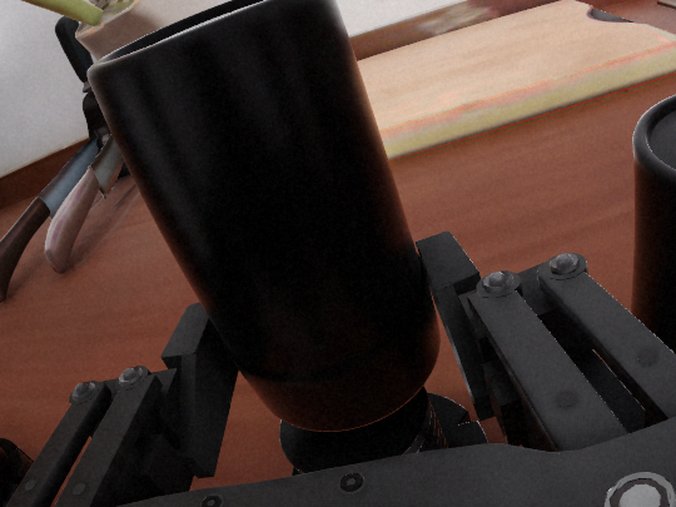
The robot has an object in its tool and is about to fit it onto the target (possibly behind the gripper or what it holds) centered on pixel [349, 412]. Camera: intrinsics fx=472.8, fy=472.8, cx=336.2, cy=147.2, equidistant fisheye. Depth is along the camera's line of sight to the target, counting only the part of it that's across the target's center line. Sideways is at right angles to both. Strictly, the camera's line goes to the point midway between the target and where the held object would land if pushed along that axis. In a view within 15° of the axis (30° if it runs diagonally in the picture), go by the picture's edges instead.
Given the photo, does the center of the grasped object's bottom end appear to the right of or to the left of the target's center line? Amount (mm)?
right, 5.8 mm
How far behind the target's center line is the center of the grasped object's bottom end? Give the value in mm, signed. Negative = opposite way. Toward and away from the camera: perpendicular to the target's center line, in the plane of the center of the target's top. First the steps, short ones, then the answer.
Bottom at (344, 350), target at (349, 412)
Gap along the axis ≈ 11.4 mm
Pushed straight on, it lands at (360, 380)
Its miss has a component of 23.7 px away from the viewer
Scale that way ≈ 3.17 px/mm
Offset = 23.7 / 3.17 = 7.5 mm
=> 7.5
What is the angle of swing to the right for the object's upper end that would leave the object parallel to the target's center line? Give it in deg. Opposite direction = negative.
-2
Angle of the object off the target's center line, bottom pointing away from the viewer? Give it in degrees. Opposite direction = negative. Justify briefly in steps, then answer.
If it were straight, the object would be seen about 46° from end-on
It's seen about 43° from end-on
Its upper end leans 46 - 43 = 3° toward the viewer, so its bottom points away from the viewer
=> 3
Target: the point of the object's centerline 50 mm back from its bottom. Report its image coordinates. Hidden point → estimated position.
(259, 157)
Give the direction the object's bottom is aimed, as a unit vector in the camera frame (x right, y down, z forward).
[0.29, 0.87, 0.40]
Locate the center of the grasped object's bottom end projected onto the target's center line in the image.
(332, 383)
